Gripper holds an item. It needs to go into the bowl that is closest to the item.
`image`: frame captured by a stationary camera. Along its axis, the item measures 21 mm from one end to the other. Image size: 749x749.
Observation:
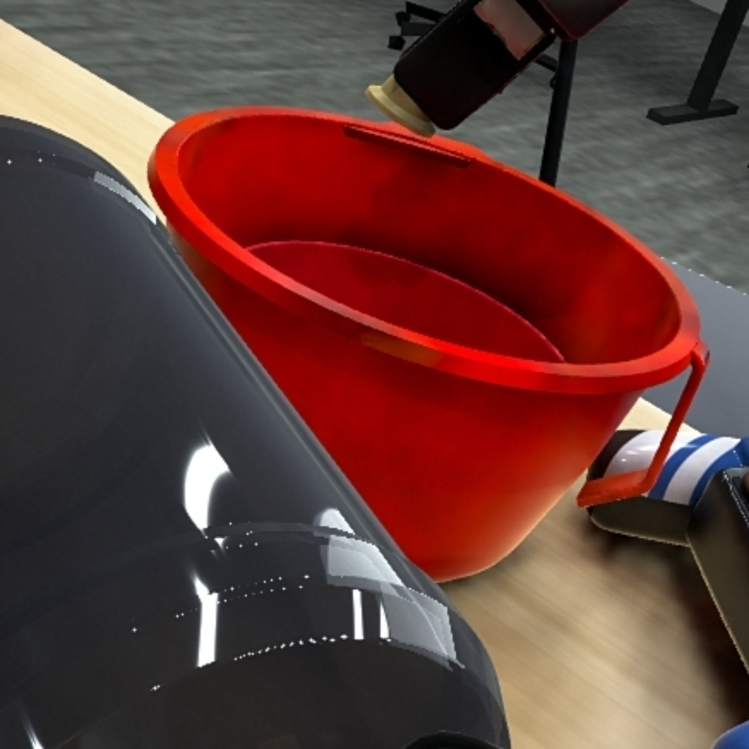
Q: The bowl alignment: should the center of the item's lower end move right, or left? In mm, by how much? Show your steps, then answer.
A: Lower end at (399, 114), bowl at (434, 225)
Gap along the axis ≈ 20.5 mm
Pushed straight in, it lands at (375, 184)
Its miss has a component of 69.6 px left
Scale that way ≈ 3.83 px/mm
Offset = 69.6 / 3.83 = 18.2 mm
=> right, 18.2 mm
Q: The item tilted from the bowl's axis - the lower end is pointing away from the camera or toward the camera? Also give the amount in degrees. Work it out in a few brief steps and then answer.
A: Lower end at (399, 114)
10 mm back along its center line: (420, 82)
If it were straight, that would be at (411, 78)
The difference has a component of 0.7 px away from the camera
At about 1.01 px/mm, that's 0.7 / 1.01 = 0.7 mm
Its top leans asin(0.7 / 10) = 4° that way, so its lower end points toward the camera
=> toward, 4°
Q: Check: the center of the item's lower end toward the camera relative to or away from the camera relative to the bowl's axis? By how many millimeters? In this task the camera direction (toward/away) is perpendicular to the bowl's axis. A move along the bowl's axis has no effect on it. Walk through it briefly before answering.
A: Lower end at (399, 114), bowl at (434, 225)
Gap along the axis ≈ 20.5 mm
Pushed straight in, it lands at (375, 184)
Its miss has a component of 19.3 px away from the camera
Scale that way ≈ 1.28 px/mm
Offset = 19.3 / 1.28 = 15.1 mm
=> away, 15.1 mm
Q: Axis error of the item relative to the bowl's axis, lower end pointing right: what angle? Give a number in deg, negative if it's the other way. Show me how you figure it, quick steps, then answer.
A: Lower end at (399, 114)
10 mm back along its center line: (420, 82)
If it were straight, that would be at (411, 78)
The difference has a component of 10.2 px right
At about 3.88 px/mm, that's 10.2 / 3.88 = 2.6 mm
Its top leans asin(2.6 / 10) = 15° that way, so its lower end points left
=> -15
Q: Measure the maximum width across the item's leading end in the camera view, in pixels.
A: 80 px
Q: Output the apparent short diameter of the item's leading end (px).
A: 17 px
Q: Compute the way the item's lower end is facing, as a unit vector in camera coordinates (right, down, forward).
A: [-0.56, 0.78, 0.26]
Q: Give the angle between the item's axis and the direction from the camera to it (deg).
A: 78°
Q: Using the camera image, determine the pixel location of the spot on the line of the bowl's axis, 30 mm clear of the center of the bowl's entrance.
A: (472, 119)
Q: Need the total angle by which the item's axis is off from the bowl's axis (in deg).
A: 16°
